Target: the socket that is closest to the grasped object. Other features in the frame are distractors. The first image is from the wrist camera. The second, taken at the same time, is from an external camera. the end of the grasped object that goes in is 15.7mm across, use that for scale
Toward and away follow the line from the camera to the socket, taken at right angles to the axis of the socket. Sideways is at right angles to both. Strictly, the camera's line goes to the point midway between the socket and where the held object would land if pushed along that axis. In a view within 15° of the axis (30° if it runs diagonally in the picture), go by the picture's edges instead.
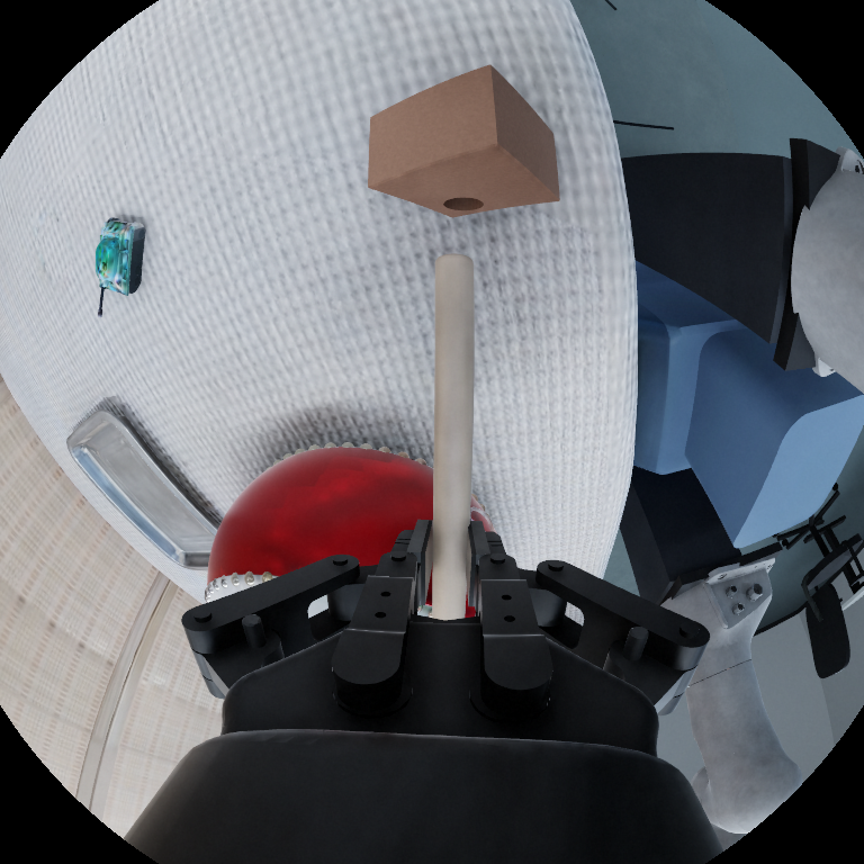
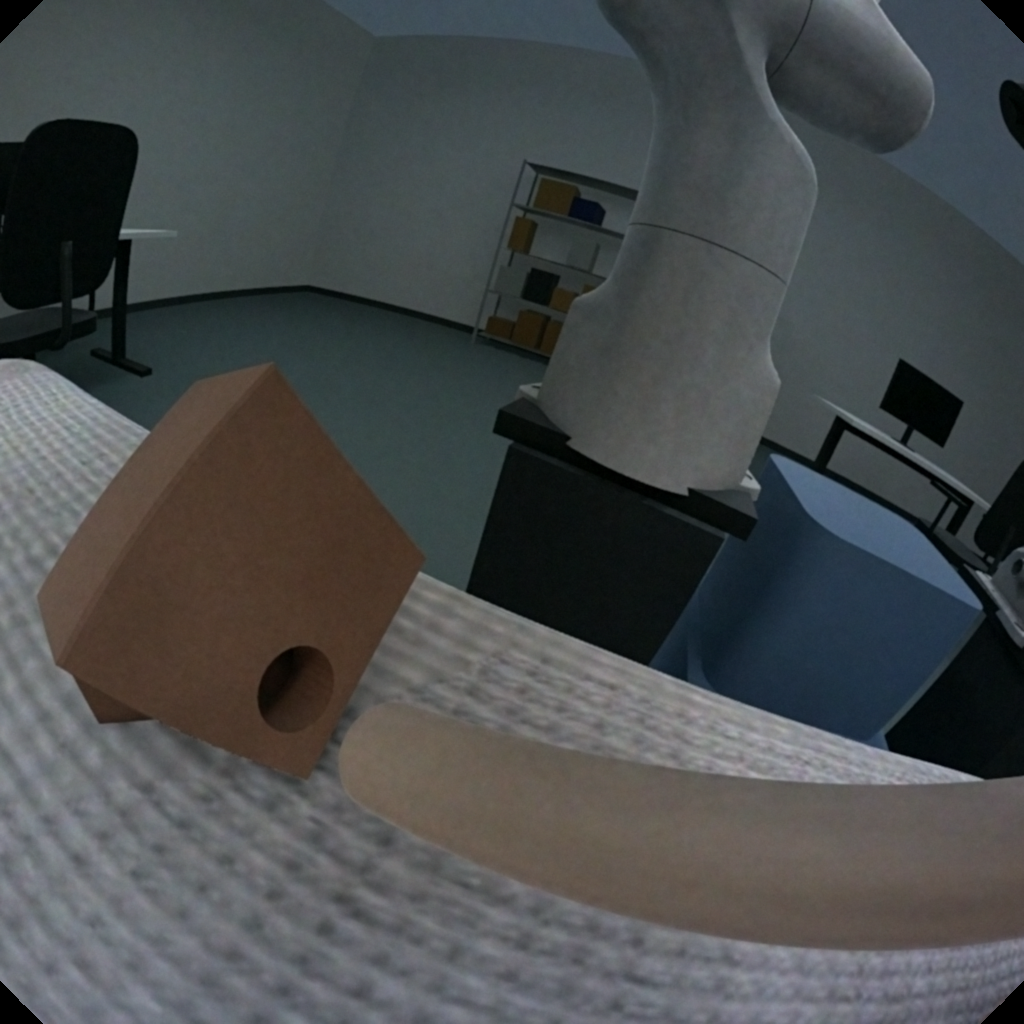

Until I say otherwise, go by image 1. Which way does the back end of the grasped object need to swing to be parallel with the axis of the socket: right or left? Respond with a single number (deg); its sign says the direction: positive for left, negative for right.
-0.1

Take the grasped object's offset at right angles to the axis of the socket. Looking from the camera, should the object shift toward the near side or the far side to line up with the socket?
Far side

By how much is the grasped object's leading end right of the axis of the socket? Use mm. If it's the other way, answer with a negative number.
-4.3

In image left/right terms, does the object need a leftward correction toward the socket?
No

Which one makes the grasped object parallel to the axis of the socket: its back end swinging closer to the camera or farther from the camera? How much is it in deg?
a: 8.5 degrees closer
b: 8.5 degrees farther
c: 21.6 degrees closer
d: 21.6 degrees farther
b

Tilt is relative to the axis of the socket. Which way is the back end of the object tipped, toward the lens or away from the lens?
Toward the lens

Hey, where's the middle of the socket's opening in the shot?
(463, 204)

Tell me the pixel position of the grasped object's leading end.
(454, 258)

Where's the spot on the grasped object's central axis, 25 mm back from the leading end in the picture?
(454, 317)

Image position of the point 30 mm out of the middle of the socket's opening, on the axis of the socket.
(464, 270)

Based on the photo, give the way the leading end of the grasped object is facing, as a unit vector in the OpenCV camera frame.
[0.00, -0.99, -0.14]

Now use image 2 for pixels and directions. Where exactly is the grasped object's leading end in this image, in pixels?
(376, 751)

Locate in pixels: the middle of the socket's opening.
(297, 690)

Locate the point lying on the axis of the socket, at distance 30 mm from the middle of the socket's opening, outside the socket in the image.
(428, 765)

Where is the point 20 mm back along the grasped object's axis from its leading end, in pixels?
(502, 801)

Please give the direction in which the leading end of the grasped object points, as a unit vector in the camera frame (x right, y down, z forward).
[-0.84, 0.02, 0.54]

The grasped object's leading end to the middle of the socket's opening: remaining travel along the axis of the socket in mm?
25.3 mm

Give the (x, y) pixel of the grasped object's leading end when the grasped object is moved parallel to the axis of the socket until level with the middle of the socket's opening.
(272, 685)

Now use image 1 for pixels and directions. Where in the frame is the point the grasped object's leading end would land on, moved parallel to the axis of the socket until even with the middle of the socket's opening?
(453, 201)

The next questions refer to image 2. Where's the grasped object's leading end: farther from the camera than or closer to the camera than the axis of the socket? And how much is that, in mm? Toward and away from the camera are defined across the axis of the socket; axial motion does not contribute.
5.5 mm closer

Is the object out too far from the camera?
No
